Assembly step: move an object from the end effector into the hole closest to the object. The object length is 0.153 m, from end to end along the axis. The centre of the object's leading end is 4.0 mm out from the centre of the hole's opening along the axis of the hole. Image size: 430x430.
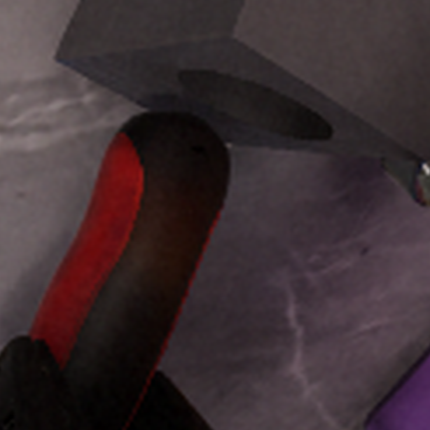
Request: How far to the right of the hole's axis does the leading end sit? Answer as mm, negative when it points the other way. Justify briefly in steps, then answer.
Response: Leading end at [188, 119], hole at [254, 106]
Gap along the axis ≈ 4.0 mm
Pushed straight in, it lands at [197, 96]
Its miss has a component of 56.9 px left
Scale that way ≈ 6.53 px/mm
Offset = 56.9 / 6.53 = 8.7 mm
Answer: -8.7
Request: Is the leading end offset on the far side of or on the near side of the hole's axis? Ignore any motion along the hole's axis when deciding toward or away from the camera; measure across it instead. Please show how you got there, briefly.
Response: Leading end at [188, 119], hole at [254, 106]
Gap along the axis ≈ 4.0 mm
Pushed straight in, it lands at [197, 96]
Its miss has a component of 11.2 px to the far side
Scale that way ≈ 1.53 px/mm
Offset = 11.2 / 1.53 = 7.3 mm
Answer: Far side
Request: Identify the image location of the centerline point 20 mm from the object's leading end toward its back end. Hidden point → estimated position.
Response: [140, 237]
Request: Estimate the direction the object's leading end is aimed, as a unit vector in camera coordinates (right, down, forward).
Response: [0.38, -0.89, 0.25]
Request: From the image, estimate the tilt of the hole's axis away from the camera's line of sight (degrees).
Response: 76 degrees
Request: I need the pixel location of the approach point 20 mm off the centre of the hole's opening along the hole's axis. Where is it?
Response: [204, 233]
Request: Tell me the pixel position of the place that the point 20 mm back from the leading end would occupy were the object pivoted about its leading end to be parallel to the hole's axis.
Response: [138, 237]
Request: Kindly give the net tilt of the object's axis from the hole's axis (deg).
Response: 3 degrees
